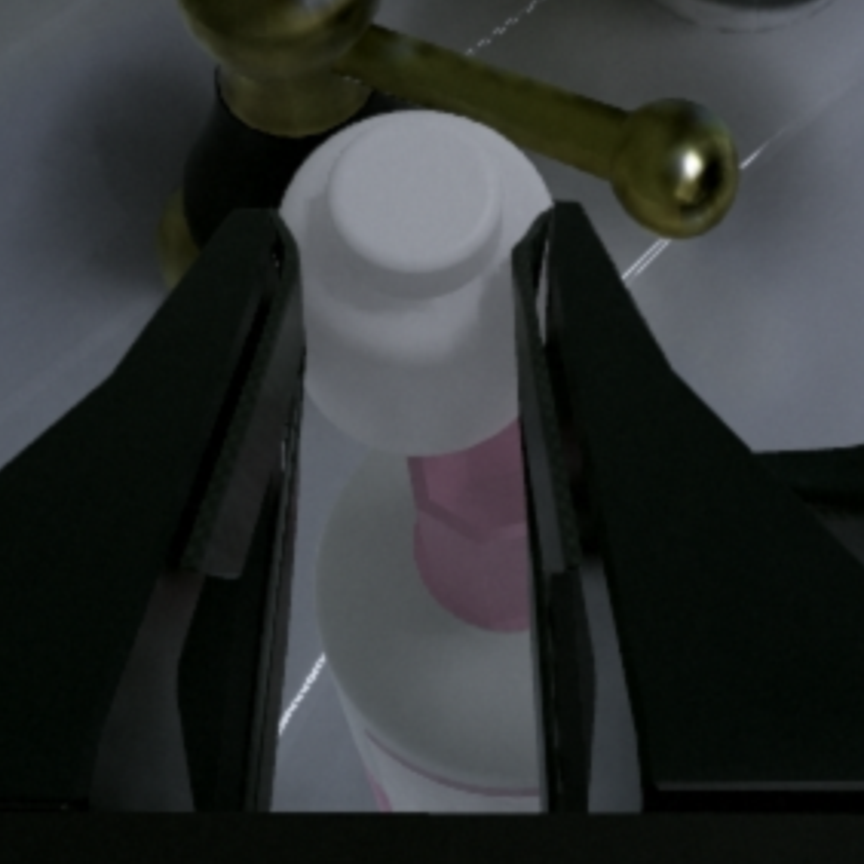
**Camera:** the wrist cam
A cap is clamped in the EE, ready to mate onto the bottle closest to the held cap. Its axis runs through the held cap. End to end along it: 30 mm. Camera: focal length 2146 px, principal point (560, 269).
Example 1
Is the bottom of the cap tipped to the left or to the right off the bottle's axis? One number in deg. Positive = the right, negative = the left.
-3

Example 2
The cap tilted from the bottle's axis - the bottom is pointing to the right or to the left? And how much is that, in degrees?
3° left

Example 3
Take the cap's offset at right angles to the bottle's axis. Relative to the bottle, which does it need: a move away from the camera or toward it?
toward

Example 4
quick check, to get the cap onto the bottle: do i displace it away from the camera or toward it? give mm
toward the camera, 8.3 mm

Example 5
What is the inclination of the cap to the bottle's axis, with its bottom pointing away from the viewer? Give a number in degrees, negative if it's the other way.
7

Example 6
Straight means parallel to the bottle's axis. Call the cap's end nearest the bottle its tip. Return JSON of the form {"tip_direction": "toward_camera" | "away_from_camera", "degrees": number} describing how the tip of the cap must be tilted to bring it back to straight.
{"tip_direction": "toward_camera", "degrees": 7}

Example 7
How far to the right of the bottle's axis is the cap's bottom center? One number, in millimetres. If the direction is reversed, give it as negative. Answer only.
-5.0

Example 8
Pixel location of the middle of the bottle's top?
(498, 455)

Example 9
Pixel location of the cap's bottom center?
(423, 334)

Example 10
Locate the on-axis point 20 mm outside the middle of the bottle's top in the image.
(483, 354)

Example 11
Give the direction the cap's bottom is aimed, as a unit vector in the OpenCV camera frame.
[-0.04, 0.41, 0.91]

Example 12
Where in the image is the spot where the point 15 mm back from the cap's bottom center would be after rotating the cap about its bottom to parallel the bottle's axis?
(406, 248)

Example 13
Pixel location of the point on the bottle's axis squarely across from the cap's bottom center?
(491, 403)

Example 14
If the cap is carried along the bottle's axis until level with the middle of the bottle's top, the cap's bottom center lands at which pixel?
(433, 388)
